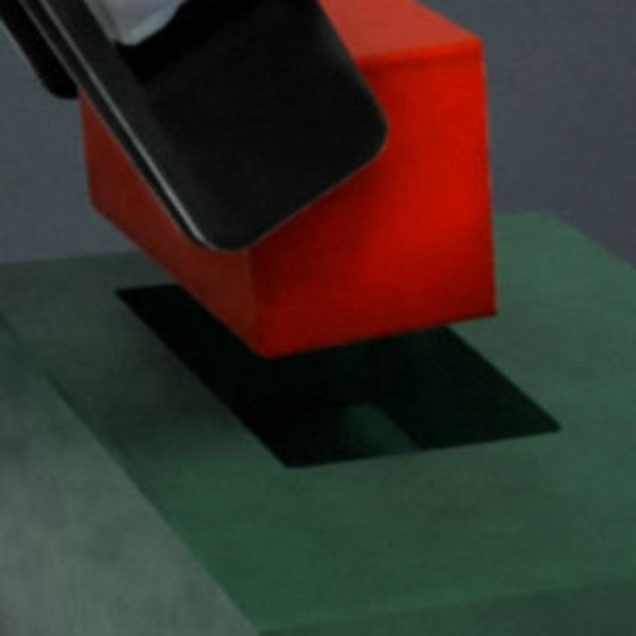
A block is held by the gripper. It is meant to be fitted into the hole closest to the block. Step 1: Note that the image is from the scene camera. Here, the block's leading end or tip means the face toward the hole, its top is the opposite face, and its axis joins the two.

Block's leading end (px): [294, 260]
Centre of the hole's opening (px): [336, 356]
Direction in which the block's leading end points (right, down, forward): [0.05, 0.94, 0.33]
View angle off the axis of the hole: 71°
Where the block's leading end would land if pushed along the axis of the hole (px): [293, 342]
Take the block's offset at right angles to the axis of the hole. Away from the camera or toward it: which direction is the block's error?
Away from the camera.
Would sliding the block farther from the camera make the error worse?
Yes
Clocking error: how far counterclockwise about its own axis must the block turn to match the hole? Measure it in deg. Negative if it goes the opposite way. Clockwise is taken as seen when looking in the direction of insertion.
-1
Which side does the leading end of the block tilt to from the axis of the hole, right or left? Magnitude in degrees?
Right, 3°
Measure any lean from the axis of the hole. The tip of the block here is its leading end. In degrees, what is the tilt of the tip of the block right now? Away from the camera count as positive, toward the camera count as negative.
+2°
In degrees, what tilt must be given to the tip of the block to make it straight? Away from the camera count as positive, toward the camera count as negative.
-2°
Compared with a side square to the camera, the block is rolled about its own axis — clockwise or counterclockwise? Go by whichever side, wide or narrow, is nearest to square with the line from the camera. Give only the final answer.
Counterclockwise
